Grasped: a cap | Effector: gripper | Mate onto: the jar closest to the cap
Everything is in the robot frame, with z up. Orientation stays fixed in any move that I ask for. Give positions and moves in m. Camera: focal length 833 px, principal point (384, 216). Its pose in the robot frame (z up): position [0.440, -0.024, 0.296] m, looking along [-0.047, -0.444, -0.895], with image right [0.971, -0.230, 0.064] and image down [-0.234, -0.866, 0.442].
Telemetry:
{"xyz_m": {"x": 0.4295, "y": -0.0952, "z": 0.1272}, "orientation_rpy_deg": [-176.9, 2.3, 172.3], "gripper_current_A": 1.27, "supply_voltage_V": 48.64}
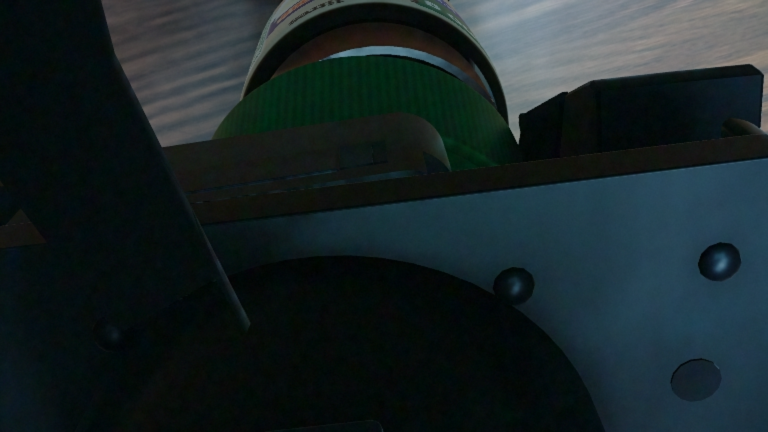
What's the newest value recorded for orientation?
[-176.9, 2.3, 172.3]
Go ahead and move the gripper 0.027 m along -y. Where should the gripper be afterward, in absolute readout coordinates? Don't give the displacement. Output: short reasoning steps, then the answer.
Now at {"x": 0.4295, "y": -0.0952, "z": 0.1272}
Move by {"x": 0.0000, "y": -0.0270, "z": 0.0000}
x: 0.4295 + 0.0000 = 0.4295
y: -0.0952 - 0.0270 = -0.1222
z: 0.1272 + 0.0000 = 0.1272
=> {"x": 0.4295, "y": -0.1222, "z": 0.1272}
